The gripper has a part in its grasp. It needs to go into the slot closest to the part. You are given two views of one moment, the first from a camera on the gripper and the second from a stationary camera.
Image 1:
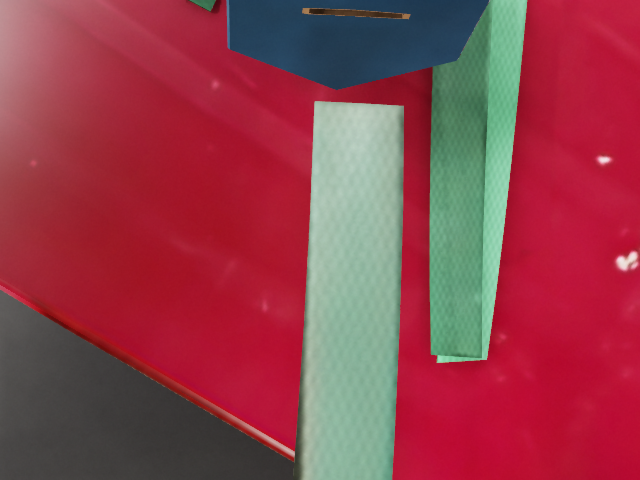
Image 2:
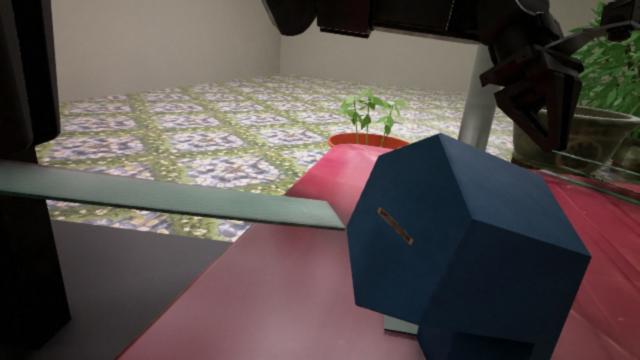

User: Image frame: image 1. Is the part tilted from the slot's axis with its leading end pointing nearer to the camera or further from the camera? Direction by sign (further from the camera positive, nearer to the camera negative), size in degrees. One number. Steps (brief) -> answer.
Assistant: If it were straight, the part would be seen about 60° from end-on
It's seen about 69° from end-on
Its tail end leans 69 - 60 = 9° further from the camera, so its leading end points nearer to the camera
Answer: -9

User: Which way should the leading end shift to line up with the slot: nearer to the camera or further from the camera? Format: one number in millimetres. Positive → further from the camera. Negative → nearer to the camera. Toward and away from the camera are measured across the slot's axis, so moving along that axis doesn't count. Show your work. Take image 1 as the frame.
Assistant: Image 1: leading end at [359, 101], slot at [356, 13]
Image 2: leading end at [337, 215], slot at [393, 224]
Let g be the gap along the axis, d the offset away from image 1's camera, and s the offset to the right in image 1
s ≈ -0.1 mm
In image 1 it looks 14.7 mm out along the axis: 0.8 g + 0.6 d = 14.7
In image 2 it looks 1.7 mm across the axis (down is positive): 0.99 d + 0.12 s = 1.7
Solving: g = 17.1 mm, d = 1.7 mm
Answer: -1.7
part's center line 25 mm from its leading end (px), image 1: [350, 240]
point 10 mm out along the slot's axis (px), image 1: [358, 60]
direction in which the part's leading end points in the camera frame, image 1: [0.08, -0.98, 0.17]
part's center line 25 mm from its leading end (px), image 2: [238, 202]
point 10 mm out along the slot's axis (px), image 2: [363, 215]
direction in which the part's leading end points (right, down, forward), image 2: [0.95, 0.15, 0.26]
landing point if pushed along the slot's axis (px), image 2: [391, 229]
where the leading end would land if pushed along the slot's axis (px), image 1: [356, 19]

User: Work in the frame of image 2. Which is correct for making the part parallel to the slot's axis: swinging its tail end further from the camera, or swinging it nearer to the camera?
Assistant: nearer

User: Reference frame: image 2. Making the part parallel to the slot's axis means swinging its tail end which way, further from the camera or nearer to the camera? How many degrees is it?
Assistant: 7 degrees nearer

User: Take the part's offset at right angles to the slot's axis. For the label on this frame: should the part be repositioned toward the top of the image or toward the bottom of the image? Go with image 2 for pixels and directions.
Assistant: Top

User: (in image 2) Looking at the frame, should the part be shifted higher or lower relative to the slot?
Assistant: Higher
